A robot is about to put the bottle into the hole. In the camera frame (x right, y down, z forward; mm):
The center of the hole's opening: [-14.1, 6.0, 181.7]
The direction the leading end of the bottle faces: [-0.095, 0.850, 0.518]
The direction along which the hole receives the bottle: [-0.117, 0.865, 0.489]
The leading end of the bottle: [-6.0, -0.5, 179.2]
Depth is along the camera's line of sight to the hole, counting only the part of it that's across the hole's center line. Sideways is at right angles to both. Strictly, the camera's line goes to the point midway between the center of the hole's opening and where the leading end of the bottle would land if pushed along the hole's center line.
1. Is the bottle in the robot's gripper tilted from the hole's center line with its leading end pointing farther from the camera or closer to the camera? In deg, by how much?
2 deg farther
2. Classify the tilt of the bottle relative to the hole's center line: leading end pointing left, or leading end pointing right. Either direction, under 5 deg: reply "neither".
neither
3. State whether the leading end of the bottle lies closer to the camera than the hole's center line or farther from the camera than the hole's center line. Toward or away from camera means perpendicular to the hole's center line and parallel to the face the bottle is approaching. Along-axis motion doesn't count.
farther
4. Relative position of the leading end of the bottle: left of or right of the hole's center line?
right
